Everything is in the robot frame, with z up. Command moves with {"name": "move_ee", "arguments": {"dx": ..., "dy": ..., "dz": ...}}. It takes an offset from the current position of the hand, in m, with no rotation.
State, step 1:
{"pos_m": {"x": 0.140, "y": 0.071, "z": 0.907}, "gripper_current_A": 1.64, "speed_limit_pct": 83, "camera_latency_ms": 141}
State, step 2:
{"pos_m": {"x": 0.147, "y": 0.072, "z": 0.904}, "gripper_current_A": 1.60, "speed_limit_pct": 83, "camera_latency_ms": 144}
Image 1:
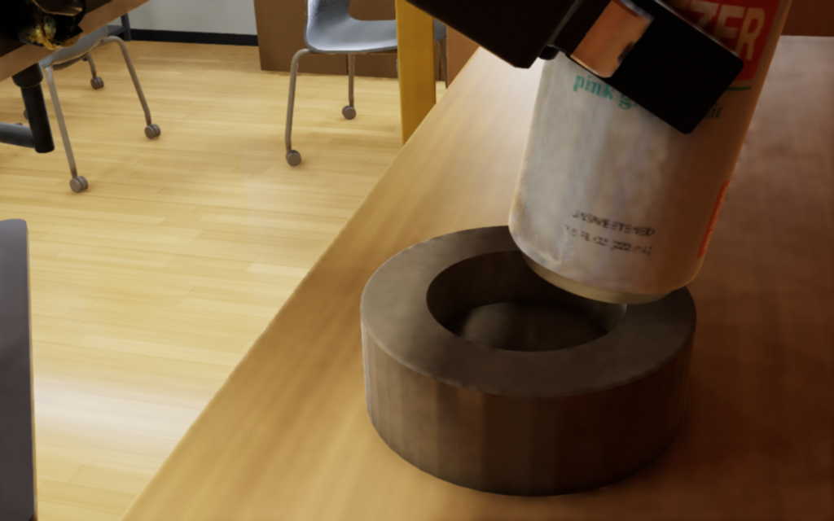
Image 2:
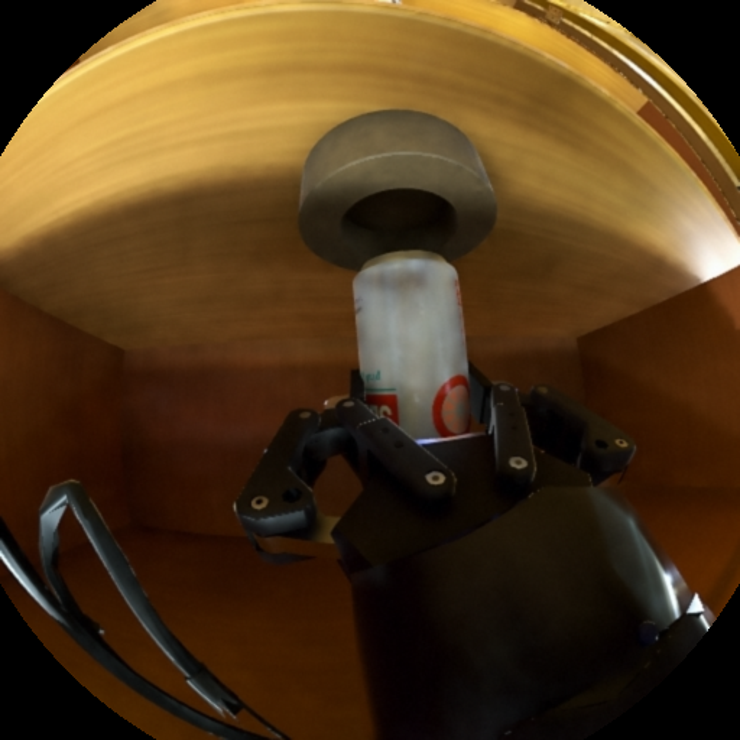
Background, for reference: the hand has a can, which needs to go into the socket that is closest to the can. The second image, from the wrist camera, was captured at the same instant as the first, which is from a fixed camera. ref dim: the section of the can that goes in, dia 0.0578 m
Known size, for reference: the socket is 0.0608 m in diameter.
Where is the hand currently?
{"x": 0.147, "y": 0.072, "z": 0.904}
